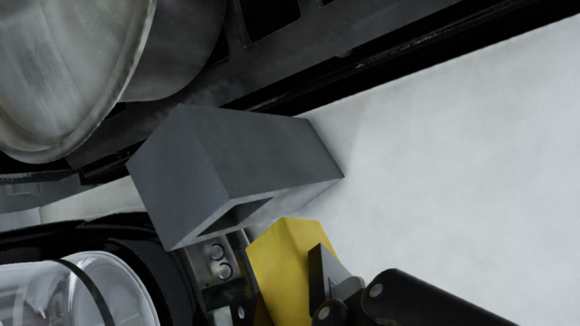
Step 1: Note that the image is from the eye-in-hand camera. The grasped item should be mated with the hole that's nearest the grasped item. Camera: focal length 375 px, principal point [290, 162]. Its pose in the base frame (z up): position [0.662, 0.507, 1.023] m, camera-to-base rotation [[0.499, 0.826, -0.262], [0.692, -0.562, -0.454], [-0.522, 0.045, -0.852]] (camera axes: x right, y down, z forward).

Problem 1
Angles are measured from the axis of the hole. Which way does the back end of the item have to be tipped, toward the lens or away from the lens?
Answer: Away from the lens
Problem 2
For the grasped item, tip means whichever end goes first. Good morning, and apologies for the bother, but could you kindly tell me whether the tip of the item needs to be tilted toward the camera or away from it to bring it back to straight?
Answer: Toward
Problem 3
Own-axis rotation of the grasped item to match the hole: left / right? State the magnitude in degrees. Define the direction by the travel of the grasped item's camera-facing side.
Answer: 0°
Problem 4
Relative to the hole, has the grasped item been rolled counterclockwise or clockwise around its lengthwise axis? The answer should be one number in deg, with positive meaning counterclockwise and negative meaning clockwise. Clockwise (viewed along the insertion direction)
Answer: 0
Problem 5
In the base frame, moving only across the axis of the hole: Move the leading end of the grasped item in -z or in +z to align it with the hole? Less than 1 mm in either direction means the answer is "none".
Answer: +z
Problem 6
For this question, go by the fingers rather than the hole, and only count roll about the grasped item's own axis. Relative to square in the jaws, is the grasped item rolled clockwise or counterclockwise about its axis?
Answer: Counterclockwise
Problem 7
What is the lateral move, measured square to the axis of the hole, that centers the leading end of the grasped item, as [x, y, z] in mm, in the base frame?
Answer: [0.0, -5.1, 17.4]
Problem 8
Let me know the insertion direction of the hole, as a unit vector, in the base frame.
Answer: [-1.00, 0.00, 0.00]
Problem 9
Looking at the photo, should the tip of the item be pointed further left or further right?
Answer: It should be pointed further left.
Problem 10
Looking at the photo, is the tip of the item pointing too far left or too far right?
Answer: It's pointing too far right.
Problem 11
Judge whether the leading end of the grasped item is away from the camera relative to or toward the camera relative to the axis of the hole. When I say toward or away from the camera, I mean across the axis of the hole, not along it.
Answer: Away
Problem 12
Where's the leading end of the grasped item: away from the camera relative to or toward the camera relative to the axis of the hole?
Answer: Away
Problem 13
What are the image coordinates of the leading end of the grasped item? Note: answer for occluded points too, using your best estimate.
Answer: [282, 233]
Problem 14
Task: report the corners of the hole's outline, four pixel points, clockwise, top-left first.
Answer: [195, 237], [235, 204], [274, 196], [236, 225]
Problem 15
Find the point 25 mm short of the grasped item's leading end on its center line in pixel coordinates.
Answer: [304, 283]
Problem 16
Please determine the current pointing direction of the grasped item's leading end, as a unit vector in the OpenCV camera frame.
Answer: [-0.39, -0.76, 0.52]
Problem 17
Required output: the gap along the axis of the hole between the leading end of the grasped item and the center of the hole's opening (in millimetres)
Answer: 15.4 mm
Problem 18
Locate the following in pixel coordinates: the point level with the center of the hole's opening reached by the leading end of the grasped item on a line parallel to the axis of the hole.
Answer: [266, 204]
